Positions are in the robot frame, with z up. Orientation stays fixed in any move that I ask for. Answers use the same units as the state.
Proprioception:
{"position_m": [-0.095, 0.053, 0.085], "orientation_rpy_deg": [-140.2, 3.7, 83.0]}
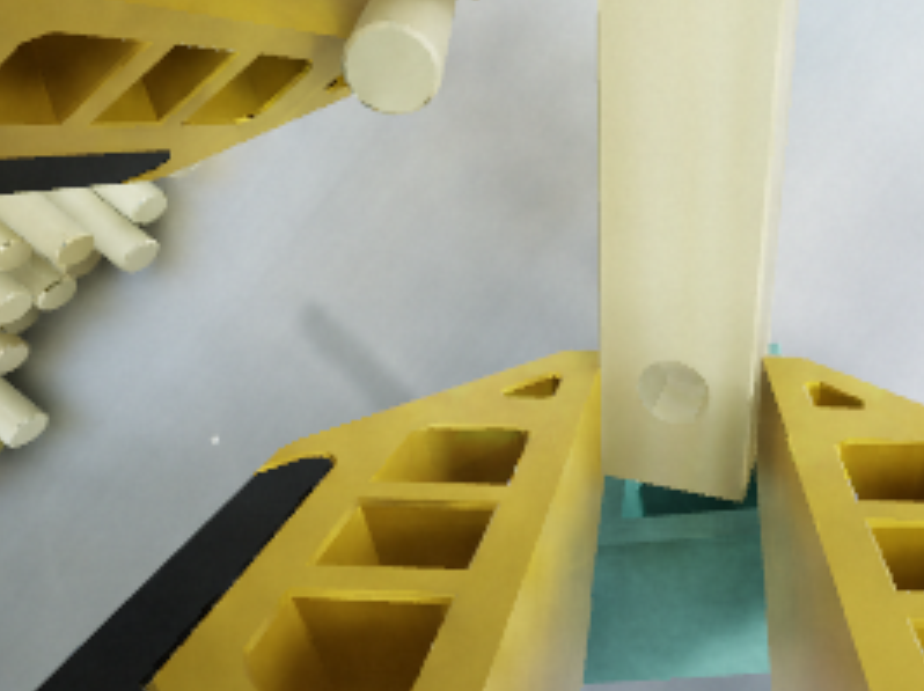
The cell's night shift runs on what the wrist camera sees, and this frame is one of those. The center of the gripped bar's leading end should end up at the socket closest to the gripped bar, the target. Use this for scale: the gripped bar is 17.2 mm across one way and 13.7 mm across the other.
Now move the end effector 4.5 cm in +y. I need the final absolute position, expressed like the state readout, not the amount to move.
[-0.095, 0.098, 0.085]
